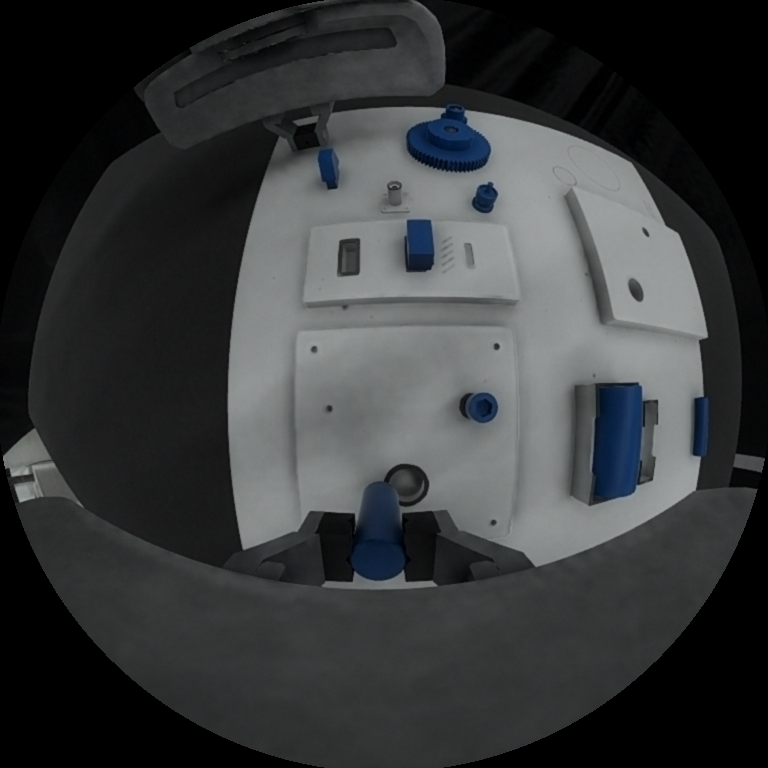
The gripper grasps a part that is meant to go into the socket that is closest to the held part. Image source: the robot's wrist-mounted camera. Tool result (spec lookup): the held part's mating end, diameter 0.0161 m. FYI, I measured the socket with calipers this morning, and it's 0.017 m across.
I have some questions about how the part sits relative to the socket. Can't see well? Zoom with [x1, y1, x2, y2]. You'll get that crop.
[290, 430, 440, 580]
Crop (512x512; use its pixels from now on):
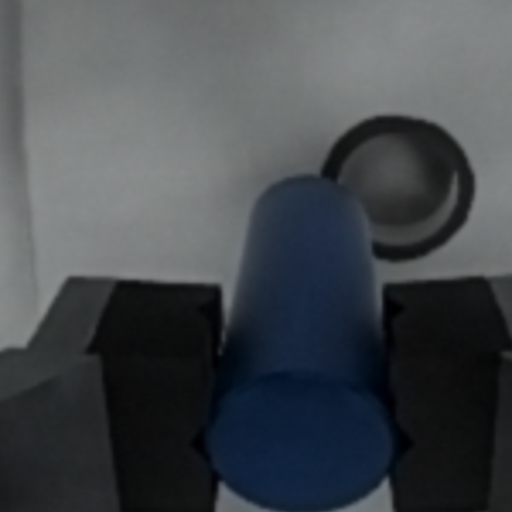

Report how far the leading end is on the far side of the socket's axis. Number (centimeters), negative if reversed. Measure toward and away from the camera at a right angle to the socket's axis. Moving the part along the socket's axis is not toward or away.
0.4

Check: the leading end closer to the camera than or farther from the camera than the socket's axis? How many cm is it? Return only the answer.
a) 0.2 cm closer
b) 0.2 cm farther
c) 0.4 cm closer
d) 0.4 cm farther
d

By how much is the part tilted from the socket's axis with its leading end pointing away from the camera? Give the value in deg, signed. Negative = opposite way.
-1.4

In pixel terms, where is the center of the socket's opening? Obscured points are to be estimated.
(397, 190)

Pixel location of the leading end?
(308, 229)

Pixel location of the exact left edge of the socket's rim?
(336, 185)

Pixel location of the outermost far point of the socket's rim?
(391, 246)

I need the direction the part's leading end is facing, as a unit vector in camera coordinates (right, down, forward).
[0.00, 0.04, 1.00]

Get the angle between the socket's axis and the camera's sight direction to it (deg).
18.0°

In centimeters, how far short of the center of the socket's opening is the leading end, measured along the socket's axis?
0.9 cm

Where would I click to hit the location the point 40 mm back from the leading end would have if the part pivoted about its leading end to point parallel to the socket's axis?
(273, 373)

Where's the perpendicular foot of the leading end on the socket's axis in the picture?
(398, 210)
